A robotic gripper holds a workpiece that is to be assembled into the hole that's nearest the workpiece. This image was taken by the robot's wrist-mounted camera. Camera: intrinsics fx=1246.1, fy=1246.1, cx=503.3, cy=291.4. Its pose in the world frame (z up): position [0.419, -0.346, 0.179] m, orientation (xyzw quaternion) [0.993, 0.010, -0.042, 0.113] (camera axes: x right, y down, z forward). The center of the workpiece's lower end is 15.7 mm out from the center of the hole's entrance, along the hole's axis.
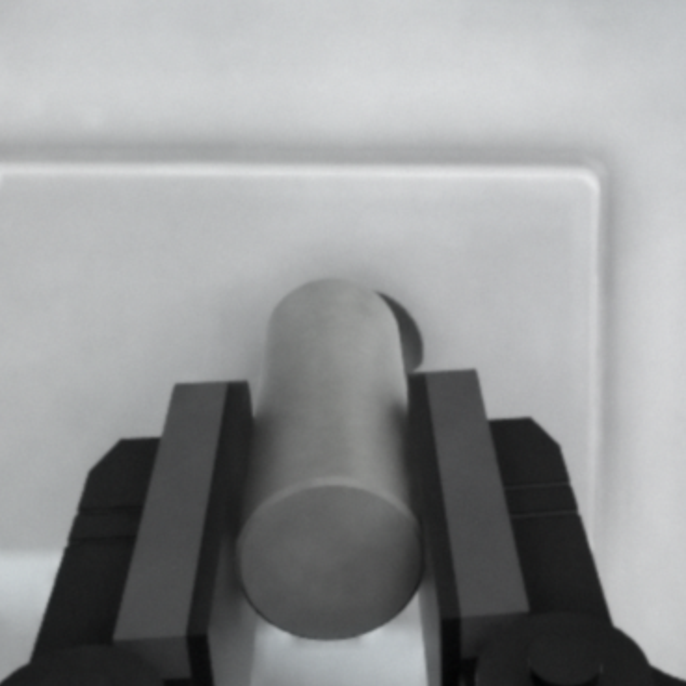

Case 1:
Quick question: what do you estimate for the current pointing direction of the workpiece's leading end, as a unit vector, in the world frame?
[-0.21, 0.13, -0.97]
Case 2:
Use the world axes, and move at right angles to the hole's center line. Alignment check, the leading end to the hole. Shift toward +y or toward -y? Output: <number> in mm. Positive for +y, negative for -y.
-5.8
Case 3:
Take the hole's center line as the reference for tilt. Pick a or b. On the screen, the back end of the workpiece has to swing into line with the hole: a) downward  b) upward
b
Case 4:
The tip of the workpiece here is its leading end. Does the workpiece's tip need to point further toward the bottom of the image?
Yes
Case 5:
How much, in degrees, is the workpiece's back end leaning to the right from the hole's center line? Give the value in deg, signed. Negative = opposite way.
12
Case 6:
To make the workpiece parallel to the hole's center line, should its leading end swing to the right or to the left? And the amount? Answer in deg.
Right, 12 deg
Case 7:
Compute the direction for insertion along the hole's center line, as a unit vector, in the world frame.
[0.00, 0.00, -1.00]
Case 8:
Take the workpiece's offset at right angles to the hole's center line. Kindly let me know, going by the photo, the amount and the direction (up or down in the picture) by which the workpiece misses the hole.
Up, 5.8 mm
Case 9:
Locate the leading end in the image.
(332, 339)
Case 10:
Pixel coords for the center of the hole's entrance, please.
(360, 350)
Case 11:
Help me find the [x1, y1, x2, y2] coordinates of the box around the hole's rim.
[298, 290, 422, 410]
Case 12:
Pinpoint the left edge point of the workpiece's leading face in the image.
(265, 343)
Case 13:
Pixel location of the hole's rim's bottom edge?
(361, 410)
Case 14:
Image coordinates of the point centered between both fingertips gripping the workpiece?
(332, 495)
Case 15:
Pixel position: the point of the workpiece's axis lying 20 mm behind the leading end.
(332, 411)
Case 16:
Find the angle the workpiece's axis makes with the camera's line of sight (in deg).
23 deg
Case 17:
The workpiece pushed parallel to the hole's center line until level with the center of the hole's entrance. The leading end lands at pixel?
(358, 308)
